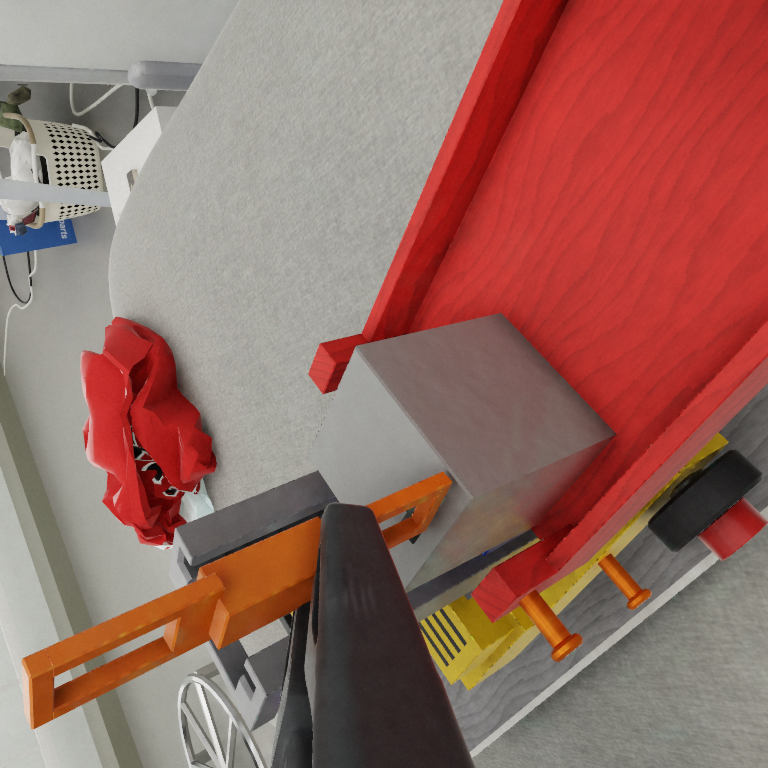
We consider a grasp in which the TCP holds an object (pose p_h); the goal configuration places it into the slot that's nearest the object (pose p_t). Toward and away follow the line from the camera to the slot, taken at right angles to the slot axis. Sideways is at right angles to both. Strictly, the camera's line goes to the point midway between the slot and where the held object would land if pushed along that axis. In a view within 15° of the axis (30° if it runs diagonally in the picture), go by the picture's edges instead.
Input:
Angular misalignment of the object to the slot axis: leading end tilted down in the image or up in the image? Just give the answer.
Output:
Up

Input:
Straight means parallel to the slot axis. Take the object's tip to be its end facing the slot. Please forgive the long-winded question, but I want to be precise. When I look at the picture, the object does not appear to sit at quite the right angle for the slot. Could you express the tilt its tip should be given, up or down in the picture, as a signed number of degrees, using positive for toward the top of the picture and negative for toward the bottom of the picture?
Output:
-2°

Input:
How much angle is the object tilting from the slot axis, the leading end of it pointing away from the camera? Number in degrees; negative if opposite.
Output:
0

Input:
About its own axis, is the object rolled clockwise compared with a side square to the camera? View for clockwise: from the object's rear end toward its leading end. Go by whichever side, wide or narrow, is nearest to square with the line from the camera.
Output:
No

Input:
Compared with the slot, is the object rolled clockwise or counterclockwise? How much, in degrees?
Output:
Counterclockwise, 4 deg

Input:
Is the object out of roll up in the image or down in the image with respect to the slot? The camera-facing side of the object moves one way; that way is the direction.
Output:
Up

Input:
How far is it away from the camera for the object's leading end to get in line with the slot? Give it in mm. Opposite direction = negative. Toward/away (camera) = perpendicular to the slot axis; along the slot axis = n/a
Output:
6.3

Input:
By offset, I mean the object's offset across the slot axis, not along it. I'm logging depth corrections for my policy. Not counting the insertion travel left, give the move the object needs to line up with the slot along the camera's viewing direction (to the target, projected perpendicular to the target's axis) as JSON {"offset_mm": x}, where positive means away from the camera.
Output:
{"offset_mm": 6.3}
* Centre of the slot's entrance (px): [421, 511]
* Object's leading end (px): [434, 501]
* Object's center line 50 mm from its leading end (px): [192, 616]
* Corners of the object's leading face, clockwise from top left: [443, 470], [453, 481], [426, 530], [417, 519]
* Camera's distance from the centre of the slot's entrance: 14.4 cm
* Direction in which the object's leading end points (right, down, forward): [0.75, -0.24, 0.62]
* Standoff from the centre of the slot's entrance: 0.9 mm
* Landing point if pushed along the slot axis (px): [438, 499]
